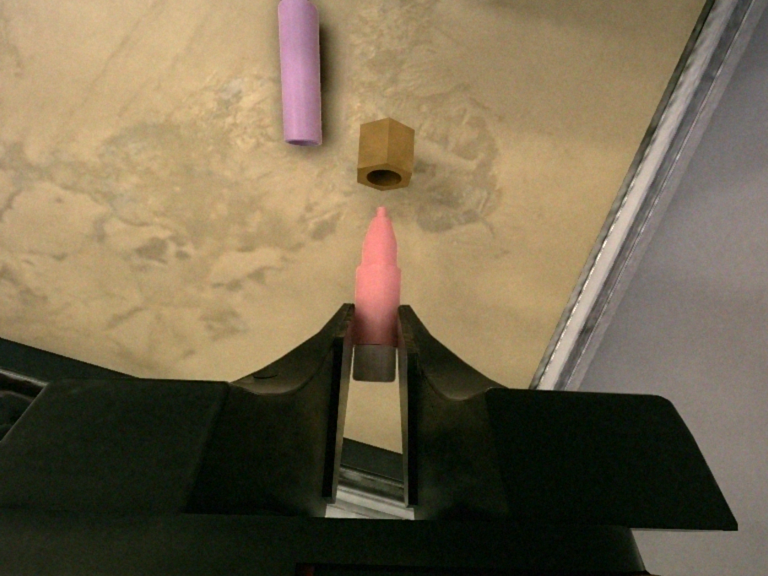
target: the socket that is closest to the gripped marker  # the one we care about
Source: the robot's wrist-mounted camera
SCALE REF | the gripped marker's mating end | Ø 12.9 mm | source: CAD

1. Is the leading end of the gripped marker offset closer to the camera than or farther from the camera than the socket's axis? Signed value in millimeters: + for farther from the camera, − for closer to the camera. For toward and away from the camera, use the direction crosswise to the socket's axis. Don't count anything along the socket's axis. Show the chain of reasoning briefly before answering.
Leading end at (382, 206), socket at (384, 178)
Gap along the axis ≈ 16.7 mm
Pushed straight in, it lands at (384, 173)
Its miss has a component of 4.8 px closer to the camera
Scale that way ≈ 0.99 px/mm
Offset = 4.8 / 0.99 = 4.8 mm
=> -4.8
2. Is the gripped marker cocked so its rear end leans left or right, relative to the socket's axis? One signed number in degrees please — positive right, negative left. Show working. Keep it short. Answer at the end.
Leading end at (382, 206)
50 mm back along its center line: (377, 312)
If it were straight, that would be at (376, 314)
The difference has a component of 0.7 px right
At about 2.29 px/mm, that's 0.7 / 2.29 = 0.3 mm
Its rear end leans asin(0.3 / 50) = 0° that way
=> 0
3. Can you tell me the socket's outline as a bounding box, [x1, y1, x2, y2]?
[366, 169, 401, 186]
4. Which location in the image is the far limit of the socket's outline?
(383, 186)
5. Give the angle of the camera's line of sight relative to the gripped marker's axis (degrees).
63
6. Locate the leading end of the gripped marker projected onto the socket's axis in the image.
(382, 210)
